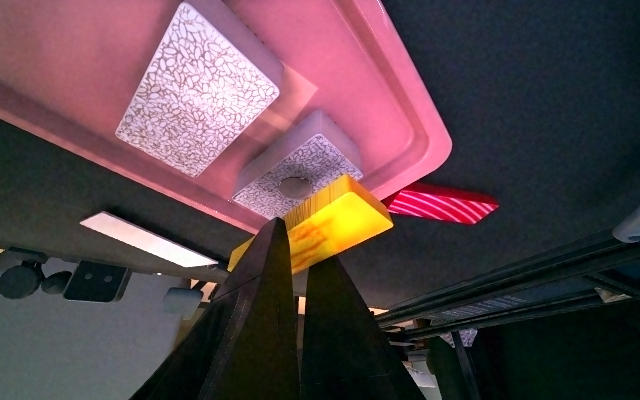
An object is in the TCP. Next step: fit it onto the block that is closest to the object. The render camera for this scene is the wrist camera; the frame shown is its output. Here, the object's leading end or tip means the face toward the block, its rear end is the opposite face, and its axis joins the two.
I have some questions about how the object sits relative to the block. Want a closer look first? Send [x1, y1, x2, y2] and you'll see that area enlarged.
[150, 40, 450, 340]
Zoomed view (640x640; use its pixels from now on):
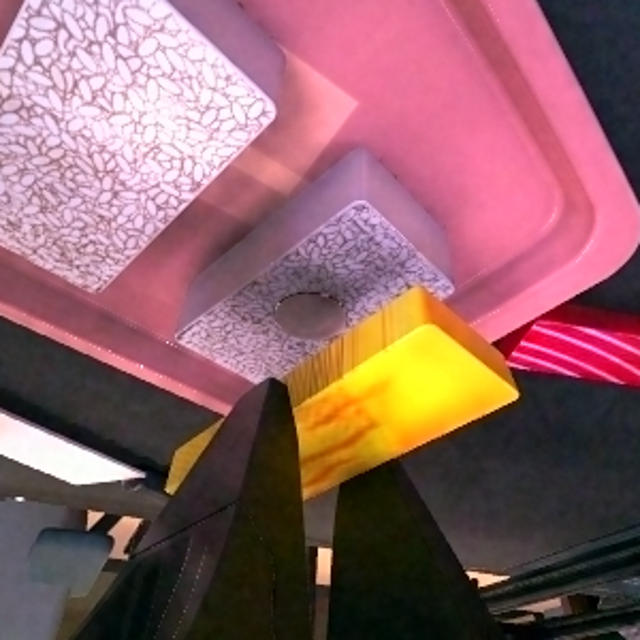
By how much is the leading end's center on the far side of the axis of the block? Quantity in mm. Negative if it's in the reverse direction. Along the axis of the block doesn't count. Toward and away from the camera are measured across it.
-5.7
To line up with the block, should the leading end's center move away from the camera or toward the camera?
Away
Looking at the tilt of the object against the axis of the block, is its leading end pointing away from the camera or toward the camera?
Away
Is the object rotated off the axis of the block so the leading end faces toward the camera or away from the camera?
Away
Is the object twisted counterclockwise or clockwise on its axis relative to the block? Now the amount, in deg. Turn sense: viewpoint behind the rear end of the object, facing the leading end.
3 deg counterclockwise
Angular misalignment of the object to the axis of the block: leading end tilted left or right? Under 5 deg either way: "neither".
neither
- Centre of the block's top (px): (307, 318)
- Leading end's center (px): (320, 408)
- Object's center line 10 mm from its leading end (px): (317, 449)
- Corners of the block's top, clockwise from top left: (167, 340), (361, 196), (463, 294), (273, 395)
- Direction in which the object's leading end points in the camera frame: [0.00, -0.73, 0.68]
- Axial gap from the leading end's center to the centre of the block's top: 29.7 mm
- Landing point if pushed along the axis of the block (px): (326, 304)
